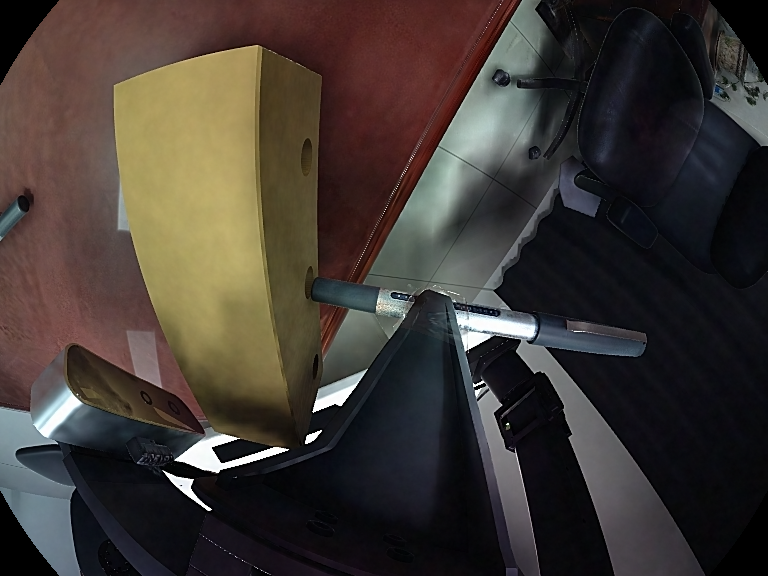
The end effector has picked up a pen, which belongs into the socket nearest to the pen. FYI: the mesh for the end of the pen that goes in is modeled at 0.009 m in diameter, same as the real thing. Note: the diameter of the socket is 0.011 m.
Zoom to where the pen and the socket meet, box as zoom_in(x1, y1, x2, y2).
zoom_in(280, 220, 420, 360)
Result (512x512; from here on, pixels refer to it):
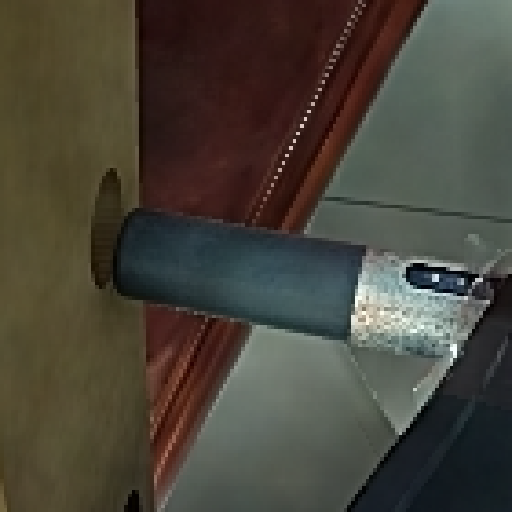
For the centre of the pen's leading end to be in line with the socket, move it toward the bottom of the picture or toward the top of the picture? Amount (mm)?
Up, 1.9 mm
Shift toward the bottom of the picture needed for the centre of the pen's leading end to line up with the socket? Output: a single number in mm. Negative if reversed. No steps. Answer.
-1.9
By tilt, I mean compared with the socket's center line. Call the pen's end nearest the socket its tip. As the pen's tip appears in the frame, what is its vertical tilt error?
Tip tilted up
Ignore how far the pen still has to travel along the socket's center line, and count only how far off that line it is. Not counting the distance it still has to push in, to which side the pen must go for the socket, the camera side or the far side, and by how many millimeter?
To the camera side, 3.5 mm.
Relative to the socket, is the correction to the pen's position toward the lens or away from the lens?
Toward the lens
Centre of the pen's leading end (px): (125, 251)
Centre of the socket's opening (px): (106, 228)
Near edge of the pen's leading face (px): (112, 250)
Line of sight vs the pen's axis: 74.3°
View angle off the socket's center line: 76.1°
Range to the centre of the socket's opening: 10.0 cm
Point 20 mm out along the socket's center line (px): (325, 249)
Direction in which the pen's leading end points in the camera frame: [-0.98, -0.18, 0.04]
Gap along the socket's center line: 1.1 mm
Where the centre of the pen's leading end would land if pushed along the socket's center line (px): (113, 250)
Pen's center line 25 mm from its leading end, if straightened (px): (391, 277)
